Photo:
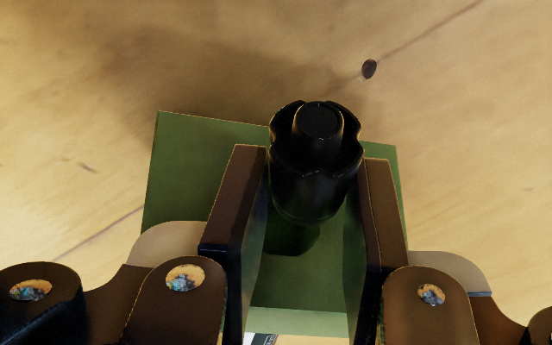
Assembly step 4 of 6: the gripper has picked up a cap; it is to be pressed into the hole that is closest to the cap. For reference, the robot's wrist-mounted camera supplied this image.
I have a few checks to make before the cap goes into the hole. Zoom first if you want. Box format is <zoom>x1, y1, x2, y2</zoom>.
<zoom>240, 50, 460, 270</zoom>
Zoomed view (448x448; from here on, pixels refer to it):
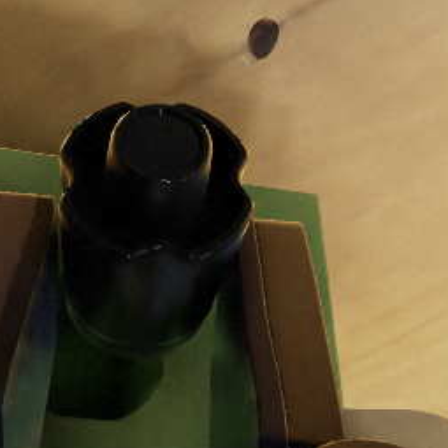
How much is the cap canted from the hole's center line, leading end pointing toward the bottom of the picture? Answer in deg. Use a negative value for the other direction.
3
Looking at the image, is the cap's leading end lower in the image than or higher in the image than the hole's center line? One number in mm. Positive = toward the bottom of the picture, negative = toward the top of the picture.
0.2
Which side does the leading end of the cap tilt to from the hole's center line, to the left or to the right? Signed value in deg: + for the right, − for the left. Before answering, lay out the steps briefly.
Leading end at [136, 297]
20 mm back along its center line: [152, 195]
If it were straight, that would be at [199, 209]
The difference has a component of 44.6 px to the left
At about 10.07 px/mm, that's 44.6 / 10.07 = 4.4 mm
Its back end leans asin(4.4 / 20) = 13° that way, so its leading end points to the right
Answer: 13
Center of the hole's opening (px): [85, 340]
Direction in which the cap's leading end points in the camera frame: [-0.03, 0.52, 0.85]
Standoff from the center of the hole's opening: 13.6 mm
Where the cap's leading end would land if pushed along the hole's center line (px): [102, 344]
